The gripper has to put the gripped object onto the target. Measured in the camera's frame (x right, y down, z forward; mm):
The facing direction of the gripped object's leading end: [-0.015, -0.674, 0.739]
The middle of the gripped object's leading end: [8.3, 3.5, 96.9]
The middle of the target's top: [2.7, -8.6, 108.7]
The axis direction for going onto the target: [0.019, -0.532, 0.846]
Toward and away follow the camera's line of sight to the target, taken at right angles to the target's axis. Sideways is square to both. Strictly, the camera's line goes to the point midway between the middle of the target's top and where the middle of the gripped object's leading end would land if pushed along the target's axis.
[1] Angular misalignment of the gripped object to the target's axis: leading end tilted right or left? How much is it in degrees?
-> 1° left
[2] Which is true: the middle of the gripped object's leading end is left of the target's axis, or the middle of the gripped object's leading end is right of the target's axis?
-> right
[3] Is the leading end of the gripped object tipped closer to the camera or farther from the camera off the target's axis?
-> closer
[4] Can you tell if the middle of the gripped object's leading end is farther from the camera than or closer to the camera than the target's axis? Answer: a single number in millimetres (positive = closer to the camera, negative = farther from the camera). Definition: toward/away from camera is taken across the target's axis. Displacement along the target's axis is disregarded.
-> -4
